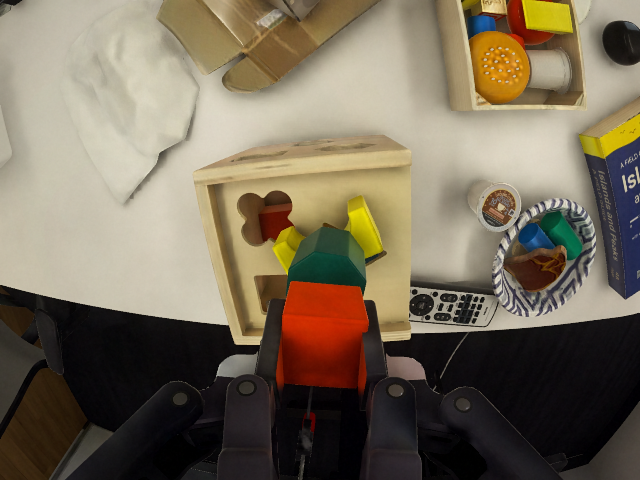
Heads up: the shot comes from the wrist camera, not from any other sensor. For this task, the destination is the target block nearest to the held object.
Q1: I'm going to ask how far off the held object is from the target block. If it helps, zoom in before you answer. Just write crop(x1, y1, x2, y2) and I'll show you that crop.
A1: crop(240, 200, 410, 370)
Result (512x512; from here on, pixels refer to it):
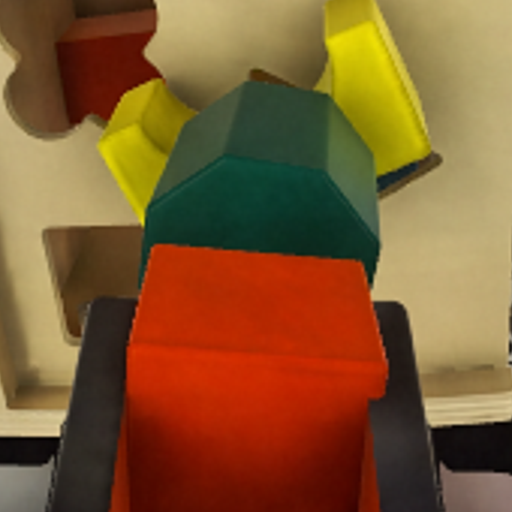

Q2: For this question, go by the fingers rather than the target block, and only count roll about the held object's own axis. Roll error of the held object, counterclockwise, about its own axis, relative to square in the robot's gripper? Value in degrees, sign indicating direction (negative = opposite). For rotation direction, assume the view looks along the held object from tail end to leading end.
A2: -4

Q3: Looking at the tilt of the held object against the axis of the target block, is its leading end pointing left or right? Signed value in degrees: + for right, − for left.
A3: -3

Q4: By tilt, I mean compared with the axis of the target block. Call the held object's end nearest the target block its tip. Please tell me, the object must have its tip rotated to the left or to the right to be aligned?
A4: To the right.

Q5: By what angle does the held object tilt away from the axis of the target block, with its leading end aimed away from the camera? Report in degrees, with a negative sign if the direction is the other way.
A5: 6

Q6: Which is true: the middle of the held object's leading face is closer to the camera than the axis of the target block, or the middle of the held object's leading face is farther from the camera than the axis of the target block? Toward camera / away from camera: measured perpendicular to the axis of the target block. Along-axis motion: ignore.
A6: Closer

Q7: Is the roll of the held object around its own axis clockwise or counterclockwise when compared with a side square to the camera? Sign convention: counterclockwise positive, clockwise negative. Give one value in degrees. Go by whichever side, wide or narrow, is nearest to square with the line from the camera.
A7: -4
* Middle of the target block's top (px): (256, 272)
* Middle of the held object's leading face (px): (248, 347)
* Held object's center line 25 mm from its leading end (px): (247, 449)
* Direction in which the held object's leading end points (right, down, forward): [0.01, -0.27, 0.96]
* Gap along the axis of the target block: 22.7 mm
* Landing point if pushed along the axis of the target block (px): (259, 266)
